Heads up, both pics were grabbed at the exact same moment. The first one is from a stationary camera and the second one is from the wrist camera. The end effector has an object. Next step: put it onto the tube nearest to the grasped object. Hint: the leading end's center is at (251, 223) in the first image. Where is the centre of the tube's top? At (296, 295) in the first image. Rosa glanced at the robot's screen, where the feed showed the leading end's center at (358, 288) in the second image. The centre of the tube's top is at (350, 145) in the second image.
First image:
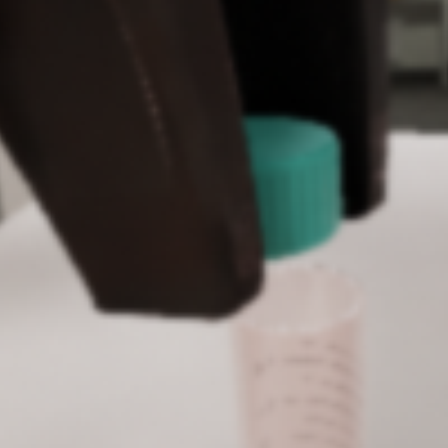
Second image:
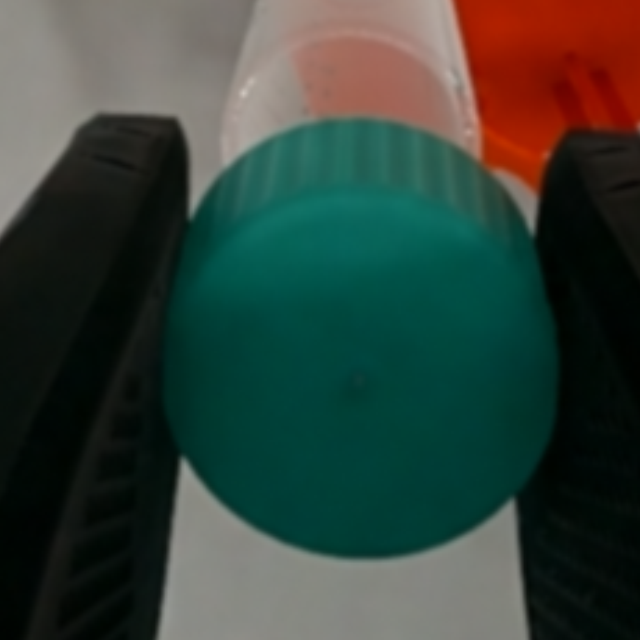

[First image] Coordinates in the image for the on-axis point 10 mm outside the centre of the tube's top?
(293, 217)

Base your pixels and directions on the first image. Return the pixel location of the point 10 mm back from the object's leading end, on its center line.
(247, 142)

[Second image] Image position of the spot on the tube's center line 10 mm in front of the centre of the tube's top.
(348, 208)

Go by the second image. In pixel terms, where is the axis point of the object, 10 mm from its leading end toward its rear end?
(357, 377)

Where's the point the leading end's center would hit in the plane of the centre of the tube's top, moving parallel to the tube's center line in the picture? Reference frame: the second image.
(358, 228)

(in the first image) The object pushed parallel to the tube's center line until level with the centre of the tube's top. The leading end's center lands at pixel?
(255, 286)

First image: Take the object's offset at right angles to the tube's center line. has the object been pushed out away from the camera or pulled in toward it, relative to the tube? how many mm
pushed out away from the camera, 2.8 mm

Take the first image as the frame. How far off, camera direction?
2.8 mm too far from the camera.

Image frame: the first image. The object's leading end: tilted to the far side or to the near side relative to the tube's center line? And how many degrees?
0°

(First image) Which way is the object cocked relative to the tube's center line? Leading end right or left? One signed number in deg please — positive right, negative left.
0

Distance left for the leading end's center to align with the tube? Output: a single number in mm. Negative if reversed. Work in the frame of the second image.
0.6

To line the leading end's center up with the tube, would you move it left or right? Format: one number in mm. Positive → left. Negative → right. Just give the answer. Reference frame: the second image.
0.6

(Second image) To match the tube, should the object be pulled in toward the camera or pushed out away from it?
Pulled in

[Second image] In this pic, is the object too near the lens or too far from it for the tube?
Too far
